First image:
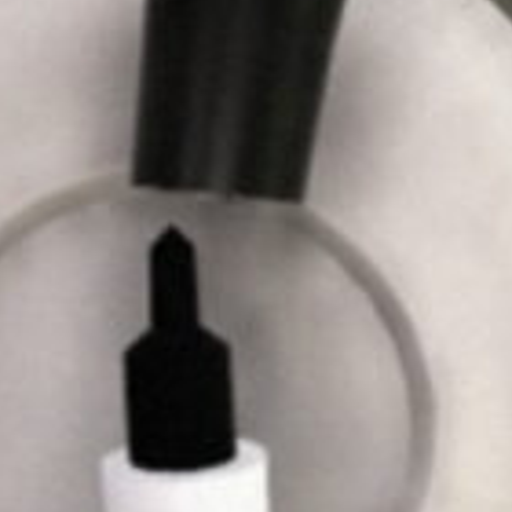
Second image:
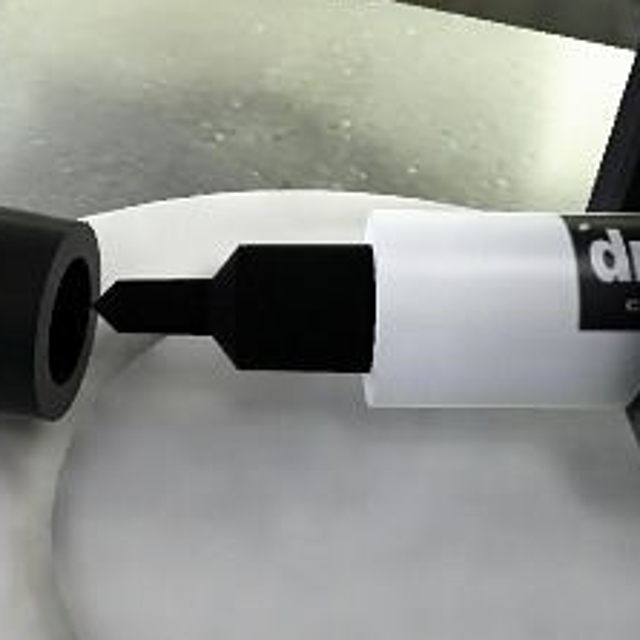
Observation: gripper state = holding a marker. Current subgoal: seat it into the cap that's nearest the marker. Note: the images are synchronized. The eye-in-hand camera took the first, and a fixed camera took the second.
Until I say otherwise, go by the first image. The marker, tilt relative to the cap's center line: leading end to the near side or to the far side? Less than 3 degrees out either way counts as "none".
Far side
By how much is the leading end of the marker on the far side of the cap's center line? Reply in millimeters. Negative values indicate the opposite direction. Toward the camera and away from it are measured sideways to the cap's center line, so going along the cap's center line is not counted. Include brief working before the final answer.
The first image: leading end at [171, 223], cap at [216, 194]
The second image: leading end at [90, 305], cap at [70, 321]
Let g be the gap along the axis, d the offset away from the first image's camera, and s the offset to the right in the first image
s ≈ -3.8 mm
In the first image it looks 2.9 mm out along the axis: 1.0 g + 0.01 d = 2.9
In the second image it looks -1.4 mm across the axis (down is positive): 0.77 d - 0.64 s = -1.4
Solving: g = 2.9 mm, d = -5.0 mm
Final answer: -5.0
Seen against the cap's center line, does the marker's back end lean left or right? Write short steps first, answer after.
Leading end at [171, 223]
20 mm back along its center line: [182, 446]
If it were straight, that would be at [152, 441]
The difference has a component of 30.7 px right
At about 10.84 px/mm, that's 30.7 / 10.84 = 2.8 mm
Its back end leans asin(2.8 / 20) = 8° that way, so its leading end points left
Final answer: Right
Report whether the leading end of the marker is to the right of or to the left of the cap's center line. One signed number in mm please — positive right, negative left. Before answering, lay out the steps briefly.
Leading end at [171, 223], cap at [216, 194]
Gap along the axis ≈ 3.0 mm
Pushed straight in, it lands at [175, 189]
Its miss has a component of 42.1 px left
Scale that way ≈ 11.2 px/mm
Offset = 42.1 / 11.2 = 3.8 mm
Final answer: -3.8
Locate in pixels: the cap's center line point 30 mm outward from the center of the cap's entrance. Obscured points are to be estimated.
[186, 494]
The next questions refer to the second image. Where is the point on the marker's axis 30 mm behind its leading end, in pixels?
[484, 309]
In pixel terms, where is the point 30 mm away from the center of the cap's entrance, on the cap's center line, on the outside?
[436, 375]
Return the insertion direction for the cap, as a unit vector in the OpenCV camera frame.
[-0.99, -0.15, -0.02]
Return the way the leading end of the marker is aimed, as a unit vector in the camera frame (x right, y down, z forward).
[-1.00, -0.01, -0.10]
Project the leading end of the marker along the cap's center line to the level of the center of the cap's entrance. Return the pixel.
[51, 300]
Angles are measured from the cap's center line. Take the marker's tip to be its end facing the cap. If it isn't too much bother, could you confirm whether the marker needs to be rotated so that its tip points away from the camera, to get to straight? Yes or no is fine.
Yes
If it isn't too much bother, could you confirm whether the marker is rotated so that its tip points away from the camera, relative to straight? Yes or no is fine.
No
